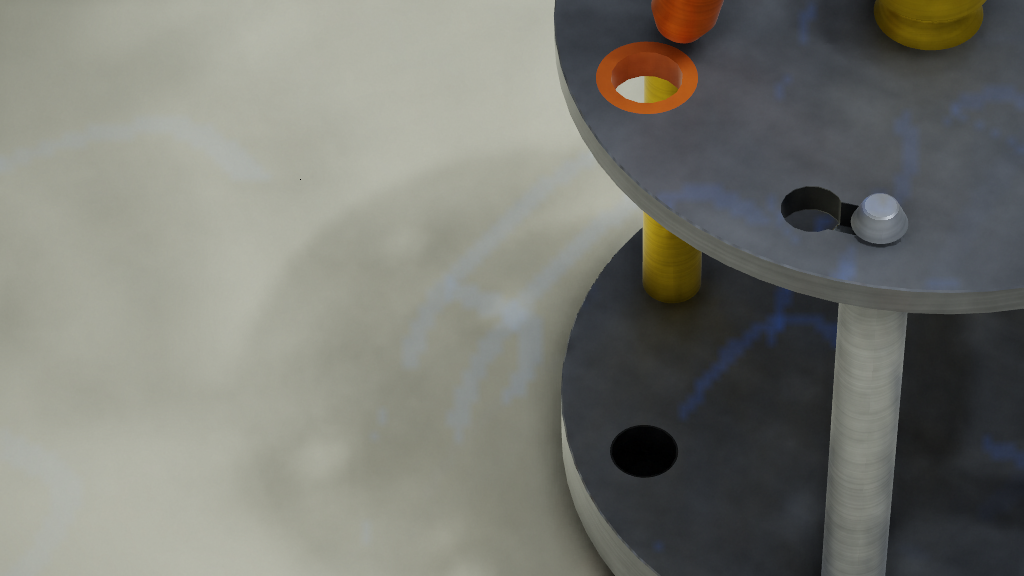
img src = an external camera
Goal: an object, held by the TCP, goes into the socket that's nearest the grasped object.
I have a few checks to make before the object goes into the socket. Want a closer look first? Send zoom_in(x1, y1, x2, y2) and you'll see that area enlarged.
zoom_in(580, 0, 800, 220)
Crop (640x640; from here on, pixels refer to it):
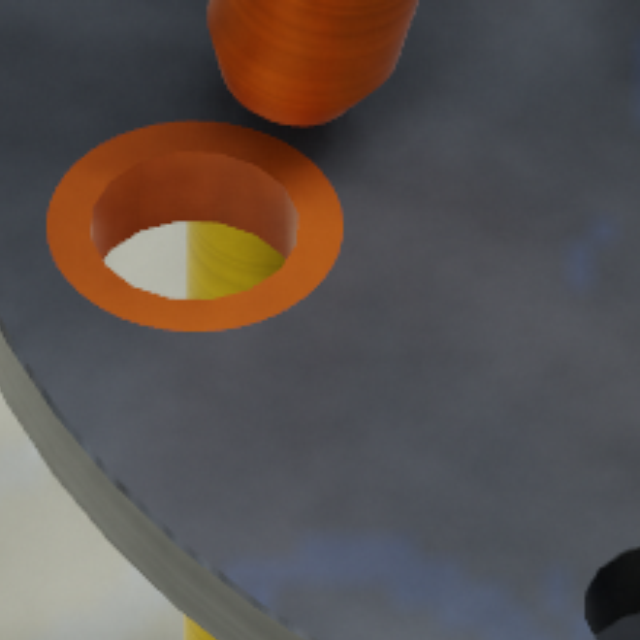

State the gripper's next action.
Tilt the object's back end 13 degrees left and 2 degrees away from the camera, pivoting on its leading end. Move the object 5.5 mm left and 8.6 mm towards the camera. Then slide it straight in.

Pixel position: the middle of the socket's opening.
(195, 225)

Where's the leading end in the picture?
(288, 74)

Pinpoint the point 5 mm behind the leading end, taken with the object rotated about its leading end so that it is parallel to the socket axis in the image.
(289, 14)

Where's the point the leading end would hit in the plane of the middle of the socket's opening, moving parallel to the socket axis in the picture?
(287, 126)
